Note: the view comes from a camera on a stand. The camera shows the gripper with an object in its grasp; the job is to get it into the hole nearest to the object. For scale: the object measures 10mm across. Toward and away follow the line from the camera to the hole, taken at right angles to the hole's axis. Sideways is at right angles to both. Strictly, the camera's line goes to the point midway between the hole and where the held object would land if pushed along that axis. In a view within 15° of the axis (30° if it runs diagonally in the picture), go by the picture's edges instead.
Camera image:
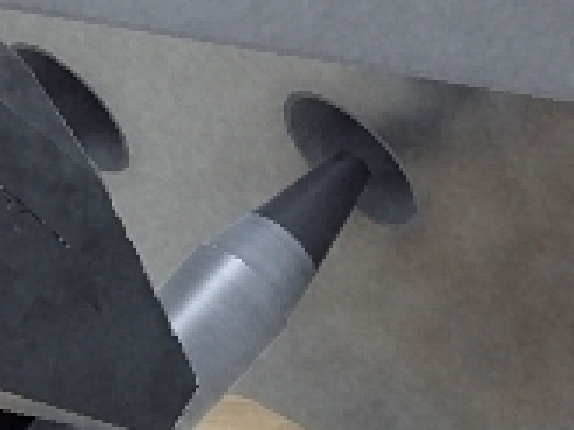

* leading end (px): (354, 165)
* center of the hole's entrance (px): (351, 161)
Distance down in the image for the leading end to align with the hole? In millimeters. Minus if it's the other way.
-0.4
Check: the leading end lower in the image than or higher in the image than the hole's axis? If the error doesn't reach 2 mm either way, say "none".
none
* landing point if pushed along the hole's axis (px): (356, 163)
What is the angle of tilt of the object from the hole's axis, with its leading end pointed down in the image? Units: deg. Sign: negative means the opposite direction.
-2
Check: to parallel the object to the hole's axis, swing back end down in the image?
no
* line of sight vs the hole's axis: 66 deg
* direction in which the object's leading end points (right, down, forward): [0.64, -0.68, 0.35]
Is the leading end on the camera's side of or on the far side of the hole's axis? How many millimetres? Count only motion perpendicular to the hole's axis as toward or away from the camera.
0.3 mm to the camera's side
